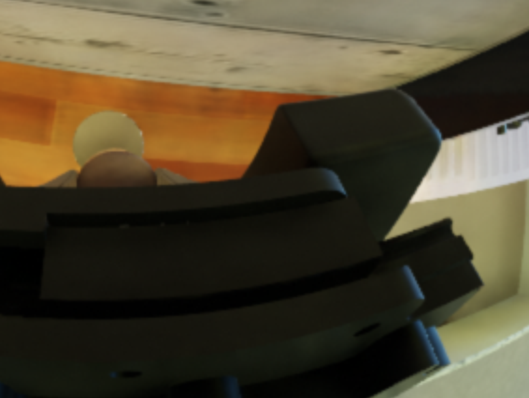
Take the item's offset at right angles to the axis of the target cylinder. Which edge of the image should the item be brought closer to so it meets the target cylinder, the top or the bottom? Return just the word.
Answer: top

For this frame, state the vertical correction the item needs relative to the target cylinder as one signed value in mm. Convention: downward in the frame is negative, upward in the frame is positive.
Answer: +16.0 mm

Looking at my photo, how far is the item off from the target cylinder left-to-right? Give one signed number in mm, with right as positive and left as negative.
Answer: +2.3 mm

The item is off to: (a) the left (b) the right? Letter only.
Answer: b

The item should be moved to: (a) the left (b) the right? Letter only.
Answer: a
